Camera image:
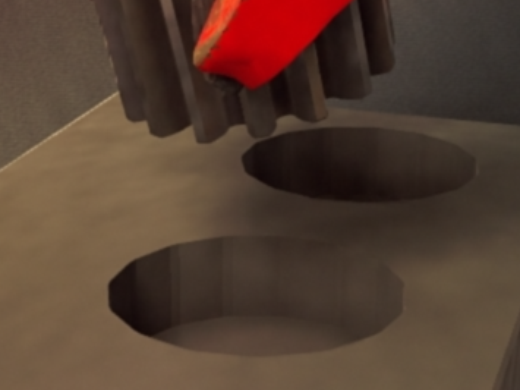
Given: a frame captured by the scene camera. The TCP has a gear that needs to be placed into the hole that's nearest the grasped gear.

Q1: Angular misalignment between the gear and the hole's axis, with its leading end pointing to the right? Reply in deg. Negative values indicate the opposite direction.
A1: 12
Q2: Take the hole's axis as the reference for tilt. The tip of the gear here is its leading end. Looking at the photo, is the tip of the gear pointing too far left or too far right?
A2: It's pointing too far right.
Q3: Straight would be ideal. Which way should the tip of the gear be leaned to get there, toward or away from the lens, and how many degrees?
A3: Toward the lens, 9°
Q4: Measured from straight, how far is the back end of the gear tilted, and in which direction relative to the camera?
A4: 9°, toward the camera
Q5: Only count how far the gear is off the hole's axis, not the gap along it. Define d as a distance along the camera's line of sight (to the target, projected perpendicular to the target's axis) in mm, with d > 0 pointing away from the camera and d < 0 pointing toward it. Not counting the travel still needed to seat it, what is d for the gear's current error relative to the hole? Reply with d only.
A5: 7.3
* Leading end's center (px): (259, 76)
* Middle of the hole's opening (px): (257, 290)
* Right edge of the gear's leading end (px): (397, 50)
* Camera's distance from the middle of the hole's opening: 21.8 cm
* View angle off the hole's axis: 66°
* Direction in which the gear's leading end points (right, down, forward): [0.20, 0.81, 0.55]
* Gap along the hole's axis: 32.0 mm
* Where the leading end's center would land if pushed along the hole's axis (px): (257, 271)
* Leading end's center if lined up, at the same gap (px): (258, 89)
